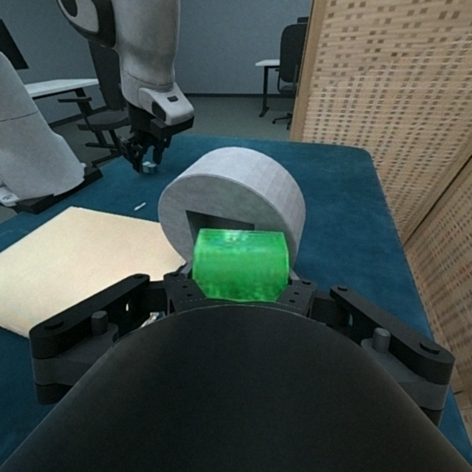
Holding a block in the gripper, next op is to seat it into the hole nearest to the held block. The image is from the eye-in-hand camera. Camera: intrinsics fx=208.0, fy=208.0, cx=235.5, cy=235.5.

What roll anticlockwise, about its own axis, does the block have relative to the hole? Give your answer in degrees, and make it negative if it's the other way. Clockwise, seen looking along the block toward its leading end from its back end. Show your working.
Across its leading end, its midline runs from (202, 257) to (277, 261)
Matched to the hole, that would run from (202, 259) to (277, 259)
So it's rolled about 3° clockwise
Answer: -3

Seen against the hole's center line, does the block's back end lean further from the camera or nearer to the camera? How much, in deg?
Nearer, 14 degrees

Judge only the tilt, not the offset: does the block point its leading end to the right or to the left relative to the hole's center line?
Left

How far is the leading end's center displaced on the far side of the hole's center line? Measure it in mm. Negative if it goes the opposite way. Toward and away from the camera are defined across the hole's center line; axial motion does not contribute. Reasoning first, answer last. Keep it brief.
Leading end at (239, 259), hole at (221, 242)
Gap along the axis ≈ 15.6 mm
Pushed straight in, it lands at (246, 246)
Its miss has a component of 8.1 px nearer to the camera
Scale that way ≈ 0.71 px/mm
Offset = 8.1 / 0.71 = 11.4 mm
Answer: -11.4

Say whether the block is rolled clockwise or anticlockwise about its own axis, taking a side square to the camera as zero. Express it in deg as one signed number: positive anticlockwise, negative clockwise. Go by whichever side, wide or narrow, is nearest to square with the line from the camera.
-1

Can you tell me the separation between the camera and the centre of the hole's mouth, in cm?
19.3 cm

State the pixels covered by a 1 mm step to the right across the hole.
1.1

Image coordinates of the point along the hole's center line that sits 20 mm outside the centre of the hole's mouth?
(212, 258)

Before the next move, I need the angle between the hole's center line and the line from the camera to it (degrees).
51 degrees

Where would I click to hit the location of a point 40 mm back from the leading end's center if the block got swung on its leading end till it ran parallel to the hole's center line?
(220, 300)

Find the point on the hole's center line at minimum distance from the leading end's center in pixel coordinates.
(214, 254)
